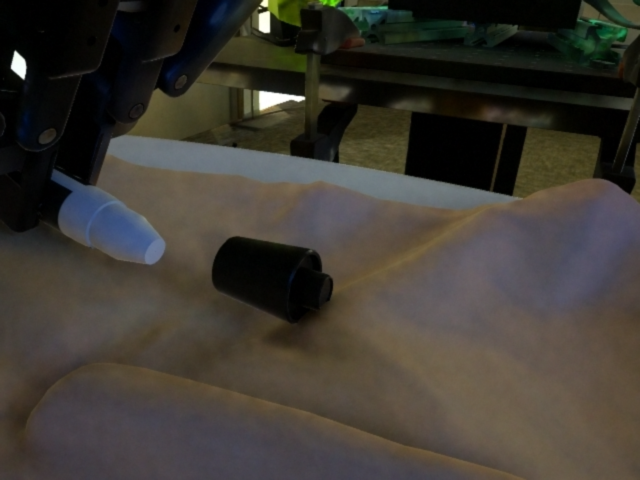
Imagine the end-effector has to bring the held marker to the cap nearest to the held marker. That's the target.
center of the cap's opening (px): (229, 264)
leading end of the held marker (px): (155, 251)
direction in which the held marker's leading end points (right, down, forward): [0.86, 0.41, -0.31]
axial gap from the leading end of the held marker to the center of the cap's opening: 23.2 mm
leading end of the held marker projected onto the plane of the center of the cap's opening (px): (223, 272)
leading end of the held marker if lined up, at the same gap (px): (161, 244)

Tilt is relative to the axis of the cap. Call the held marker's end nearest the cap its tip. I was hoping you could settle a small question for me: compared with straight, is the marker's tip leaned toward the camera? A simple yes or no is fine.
No

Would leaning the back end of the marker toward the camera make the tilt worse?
Yes

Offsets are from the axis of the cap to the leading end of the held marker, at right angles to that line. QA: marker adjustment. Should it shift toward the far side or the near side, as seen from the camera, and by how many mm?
Far side, 1.7 mm

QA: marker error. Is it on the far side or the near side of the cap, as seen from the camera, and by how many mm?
Near side, 1.7 mm

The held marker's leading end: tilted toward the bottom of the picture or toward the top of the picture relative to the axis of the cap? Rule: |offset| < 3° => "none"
down

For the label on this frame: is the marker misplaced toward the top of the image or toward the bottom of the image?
Bottom

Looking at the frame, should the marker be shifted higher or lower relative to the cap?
Higher
